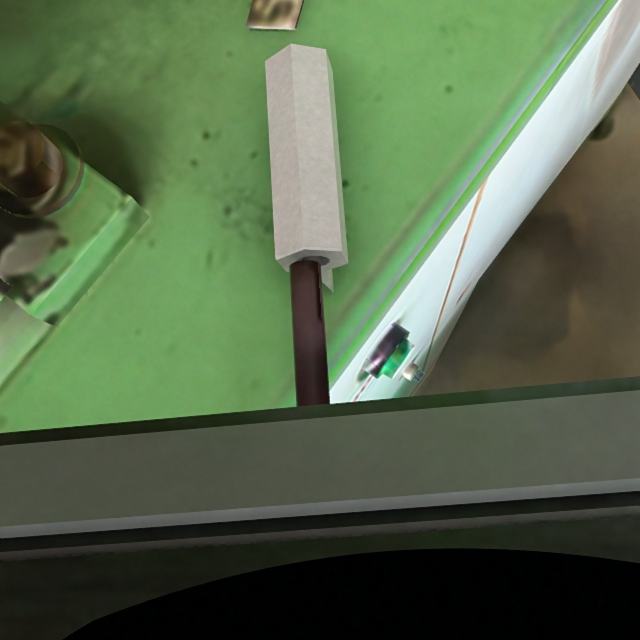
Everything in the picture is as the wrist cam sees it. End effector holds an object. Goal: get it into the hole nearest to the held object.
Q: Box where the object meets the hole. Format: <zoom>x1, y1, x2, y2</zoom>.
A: <zoom>210, 230, 420, 440</zoom>
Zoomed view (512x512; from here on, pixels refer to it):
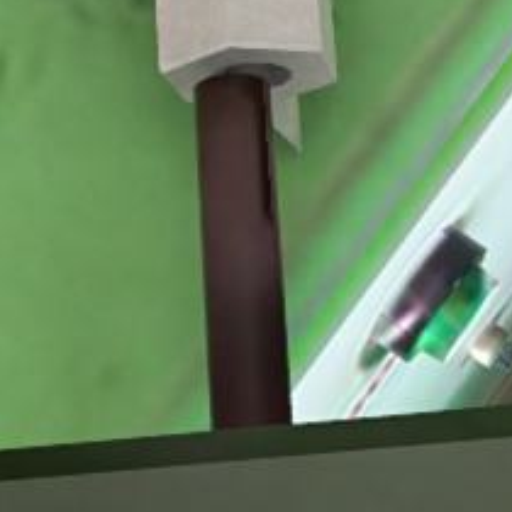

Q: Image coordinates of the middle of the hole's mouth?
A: [250, 77]

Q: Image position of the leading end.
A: [231, 88]

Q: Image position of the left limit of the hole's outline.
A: [207, 80]

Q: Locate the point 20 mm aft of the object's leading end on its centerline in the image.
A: [243, 284]

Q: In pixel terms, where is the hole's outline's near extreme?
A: [249, 62]

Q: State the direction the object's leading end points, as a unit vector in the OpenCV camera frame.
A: [-0.06, -0.95, 0.31]

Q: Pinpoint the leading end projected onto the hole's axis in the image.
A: [251, 98]

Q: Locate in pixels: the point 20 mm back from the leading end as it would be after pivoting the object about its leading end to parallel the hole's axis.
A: [244, 287]

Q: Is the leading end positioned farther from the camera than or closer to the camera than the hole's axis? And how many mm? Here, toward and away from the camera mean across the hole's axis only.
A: 4 mm closer

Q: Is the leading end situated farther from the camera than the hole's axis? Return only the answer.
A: no

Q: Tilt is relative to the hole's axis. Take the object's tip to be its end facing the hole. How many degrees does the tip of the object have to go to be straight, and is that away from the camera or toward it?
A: 4°, toward the camera

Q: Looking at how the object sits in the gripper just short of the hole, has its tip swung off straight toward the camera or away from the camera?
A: Its tip has swung 4° away from the camera.
